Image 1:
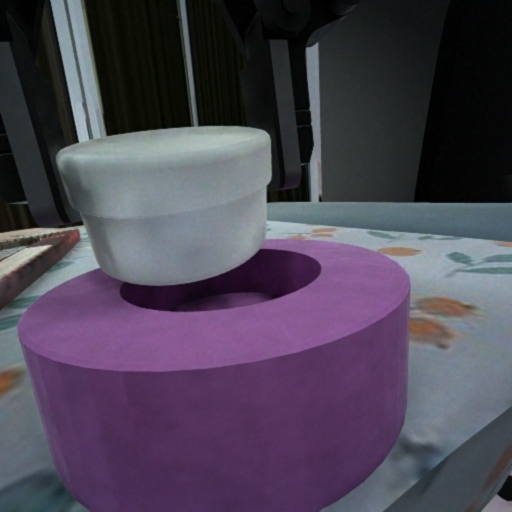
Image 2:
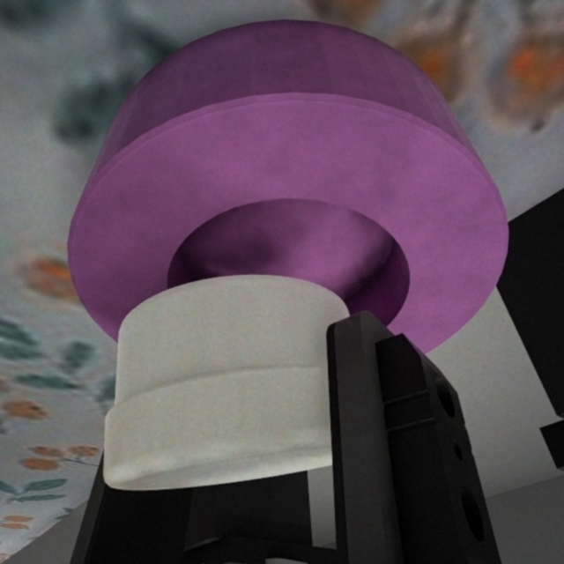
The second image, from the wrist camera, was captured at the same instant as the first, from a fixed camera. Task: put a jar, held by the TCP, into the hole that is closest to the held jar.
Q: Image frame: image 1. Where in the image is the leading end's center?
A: [185, 240]
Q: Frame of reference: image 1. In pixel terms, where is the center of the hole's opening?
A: [223, 270]
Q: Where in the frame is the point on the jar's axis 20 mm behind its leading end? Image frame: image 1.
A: [174, 176]
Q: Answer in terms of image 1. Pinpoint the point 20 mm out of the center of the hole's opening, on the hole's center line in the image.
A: [215, 203]
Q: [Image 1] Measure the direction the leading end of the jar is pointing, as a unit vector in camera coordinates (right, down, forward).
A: [0.06, 0.88, 0.47]
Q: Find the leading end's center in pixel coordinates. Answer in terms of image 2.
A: [238, 327]
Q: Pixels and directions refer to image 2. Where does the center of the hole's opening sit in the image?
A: [289, 297]
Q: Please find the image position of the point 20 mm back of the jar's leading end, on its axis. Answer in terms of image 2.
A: [247, 417]
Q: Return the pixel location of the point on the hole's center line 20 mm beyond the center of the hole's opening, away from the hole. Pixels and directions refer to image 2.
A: [294, 370]
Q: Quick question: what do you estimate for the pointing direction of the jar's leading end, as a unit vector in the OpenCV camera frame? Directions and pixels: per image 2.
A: [-0.14, -0.88, 0.46]
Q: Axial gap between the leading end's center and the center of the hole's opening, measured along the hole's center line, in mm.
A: 9.1 mm
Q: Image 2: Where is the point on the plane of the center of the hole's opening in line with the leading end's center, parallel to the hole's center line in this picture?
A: [239, 296]
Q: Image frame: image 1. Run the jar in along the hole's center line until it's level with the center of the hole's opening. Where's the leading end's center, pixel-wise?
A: [189, 269]
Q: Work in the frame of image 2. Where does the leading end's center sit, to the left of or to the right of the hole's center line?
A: left
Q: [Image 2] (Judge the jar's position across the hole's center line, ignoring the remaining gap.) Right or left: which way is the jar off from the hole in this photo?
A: It's off to the left.
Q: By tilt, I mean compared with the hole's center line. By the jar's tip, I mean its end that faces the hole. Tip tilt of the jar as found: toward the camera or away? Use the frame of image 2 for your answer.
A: As found, the tip is tilted 13° toward the camera.
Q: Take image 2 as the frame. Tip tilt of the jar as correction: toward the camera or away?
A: As correction, the tip should be tilted 13° away from the camera.
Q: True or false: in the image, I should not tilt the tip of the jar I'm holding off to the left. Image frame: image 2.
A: True
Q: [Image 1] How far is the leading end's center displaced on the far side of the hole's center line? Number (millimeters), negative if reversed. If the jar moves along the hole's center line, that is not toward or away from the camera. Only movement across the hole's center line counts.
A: 6.8
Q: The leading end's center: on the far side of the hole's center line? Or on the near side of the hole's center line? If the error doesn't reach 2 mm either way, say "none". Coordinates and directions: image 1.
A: far side
